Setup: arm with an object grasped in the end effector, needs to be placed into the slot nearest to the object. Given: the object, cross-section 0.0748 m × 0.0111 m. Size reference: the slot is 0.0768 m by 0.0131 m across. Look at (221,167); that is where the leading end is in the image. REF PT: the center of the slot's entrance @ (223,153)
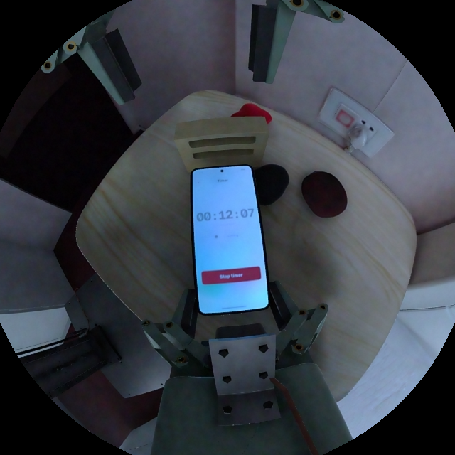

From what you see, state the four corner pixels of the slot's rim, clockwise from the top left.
(192,153), (254,148), (253,154), (194,159)
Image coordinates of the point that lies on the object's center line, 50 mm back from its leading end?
(225,205)
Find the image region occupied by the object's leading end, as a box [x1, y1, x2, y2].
[193, 163, 249, 172]
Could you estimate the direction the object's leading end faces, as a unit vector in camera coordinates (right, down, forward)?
[-0.09, -0.97, 0.24]
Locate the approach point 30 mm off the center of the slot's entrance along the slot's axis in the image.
(225,173)
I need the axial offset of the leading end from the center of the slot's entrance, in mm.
21.5 mm
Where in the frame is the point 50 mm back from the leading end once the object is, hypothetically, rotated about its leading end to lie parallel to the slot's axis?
(224,206)
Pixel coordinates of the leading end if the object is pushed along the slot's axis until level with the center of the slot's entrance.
(220,153)
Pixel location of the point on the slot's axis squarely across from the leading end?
(224,167)
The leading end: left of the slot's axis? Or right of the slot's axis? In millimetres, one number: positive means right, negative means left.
-3.6
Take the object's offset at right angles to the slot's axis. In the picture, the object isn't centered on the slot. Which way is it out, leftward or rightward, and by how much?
Leftward, 3.6 mm
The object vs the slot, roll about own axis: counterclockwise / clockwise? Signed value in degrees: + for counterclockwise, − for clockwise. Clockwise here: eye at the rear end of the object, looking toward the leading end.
-1
